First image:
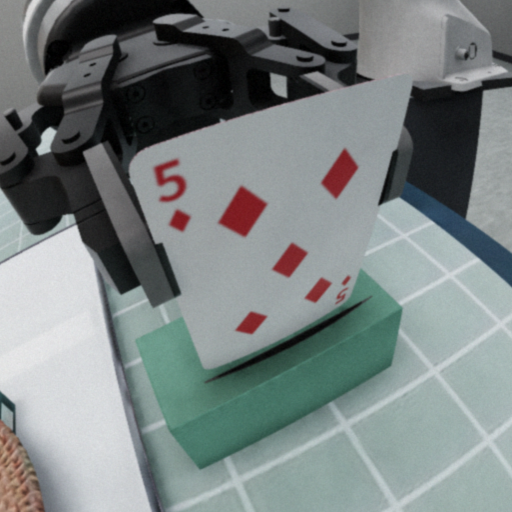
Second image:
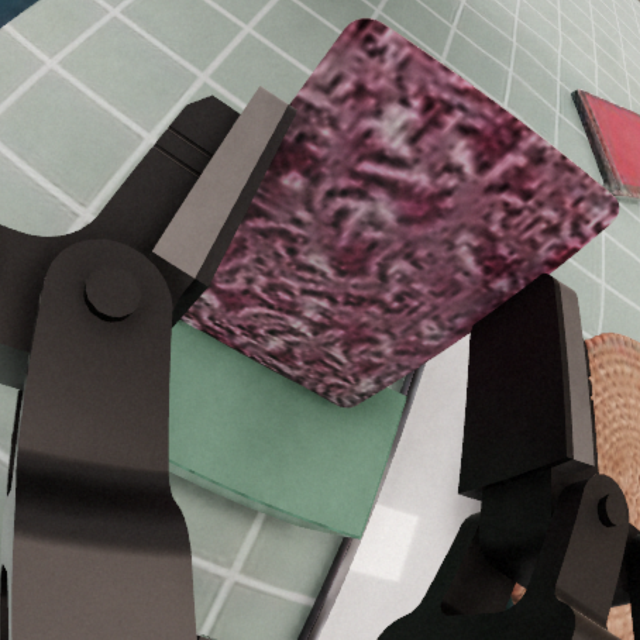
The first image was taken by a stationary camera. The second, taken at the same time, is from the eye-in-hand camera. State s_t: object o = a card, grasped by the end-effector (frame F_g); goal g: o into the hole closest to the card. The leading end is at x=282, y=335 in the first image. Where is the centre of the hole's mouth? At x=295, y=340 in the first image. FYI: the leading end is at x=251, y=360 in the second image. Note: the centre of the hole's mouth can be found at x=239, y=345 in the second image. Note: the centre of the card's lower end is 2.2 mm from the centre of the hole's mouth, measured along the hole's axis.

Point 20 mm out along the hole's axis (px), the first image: x=290, y=298
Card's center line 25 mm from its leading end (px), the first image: x=285, y=296
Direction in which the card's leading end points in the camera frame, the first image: [0.11, 0.45, 0.89]
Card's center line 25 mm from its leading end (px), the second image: x=304, y=314
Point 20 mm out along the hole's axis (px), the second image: x=271, y=329
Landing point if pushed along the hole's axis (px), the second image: x=248, y=361
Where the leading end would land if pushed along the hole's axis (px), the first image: x=282, y=340

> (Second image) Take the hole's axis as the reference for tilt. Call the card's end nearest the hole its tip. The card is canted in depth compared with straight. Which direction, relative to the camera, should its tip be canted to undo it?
Away from the camera

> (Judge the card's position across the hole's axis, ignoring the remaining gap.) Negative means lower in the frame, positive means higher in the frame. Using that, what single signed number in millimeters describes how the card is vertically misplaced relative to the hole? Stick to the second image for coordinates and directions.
-4.4 mm

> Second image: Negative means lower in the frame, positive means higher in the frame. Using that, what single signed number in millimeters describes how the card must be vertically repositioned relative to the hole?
+4.4 mm

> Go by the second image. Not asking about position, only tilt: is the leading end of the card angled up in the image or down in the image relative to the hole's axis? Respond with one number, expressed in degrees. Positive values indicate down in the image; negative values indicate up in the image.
10

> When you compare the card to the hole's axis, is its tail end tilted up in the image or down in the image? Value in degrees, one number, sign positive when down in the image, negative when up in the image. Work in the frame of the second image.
-10

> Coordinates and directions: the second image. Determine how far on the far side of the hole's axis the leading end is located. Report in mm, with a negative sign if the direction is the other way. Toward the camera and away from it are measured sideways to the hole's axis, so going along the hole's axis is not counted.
0.3

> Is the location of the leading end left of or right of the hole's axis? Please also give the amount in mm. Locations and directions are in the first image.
Left, 4.3 mm
